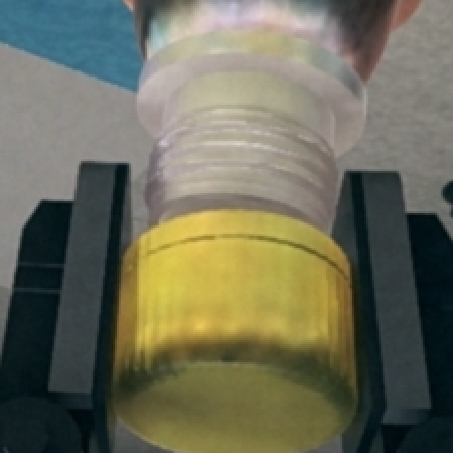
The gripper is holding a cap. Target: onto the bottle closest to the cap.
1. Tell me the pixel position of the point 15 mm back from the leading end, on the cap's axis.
(233, 372)
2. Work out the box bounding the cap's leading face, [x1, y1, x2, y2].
[119, 206, 349, 326]
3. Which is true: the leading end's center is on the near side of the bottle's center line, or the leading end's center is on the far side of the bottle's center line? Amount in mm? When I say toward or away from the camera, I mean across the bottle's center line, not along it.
2 mm to the near side
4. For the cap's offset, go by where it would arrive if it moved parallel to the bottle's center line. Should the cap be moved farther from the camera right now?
Yes
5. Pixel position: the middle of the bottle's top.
(235, 234)
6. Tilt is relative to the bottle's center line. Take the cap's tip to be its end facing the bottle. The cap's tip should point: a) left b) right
b
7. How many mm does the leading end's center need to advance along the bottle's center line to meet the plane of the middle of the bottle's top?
6 mm
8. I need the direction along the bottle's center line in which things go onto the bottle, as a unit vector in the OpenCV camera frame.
[0.15, -0.90, 0.41]
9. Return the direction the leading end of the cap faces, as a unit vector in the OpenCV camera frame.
[0.07, -0.83, 0.55]
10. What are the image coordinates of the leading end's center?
(233, 271)
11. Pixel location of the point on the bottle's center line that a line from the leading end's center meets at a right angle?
(231, 276)
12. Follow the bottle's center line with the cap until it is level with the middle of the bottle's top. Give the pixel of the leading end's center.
(238, 228)
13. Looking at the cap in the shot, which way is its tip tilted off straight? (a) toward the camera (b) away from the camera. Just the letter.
b
